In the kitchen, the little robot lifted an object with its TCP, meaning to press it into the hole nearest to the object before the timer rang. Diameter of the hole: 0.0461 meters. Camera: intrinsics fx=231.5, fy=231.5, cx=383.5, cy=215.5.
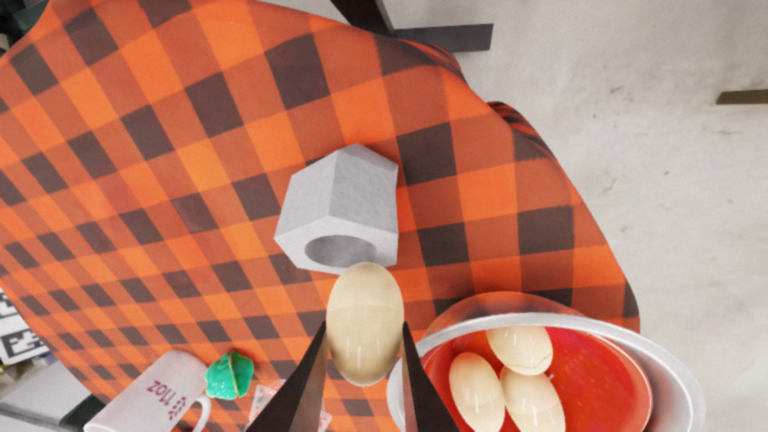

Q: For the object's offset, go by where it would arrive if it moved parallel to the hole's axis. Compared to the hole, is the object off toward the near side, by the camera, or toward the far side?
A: Toward the far side, 8 mm.

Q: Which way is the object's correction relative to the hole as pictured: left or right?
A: Left

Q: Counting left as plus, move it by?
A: 16 mm

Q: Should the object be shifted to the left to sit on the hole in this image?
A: Yes
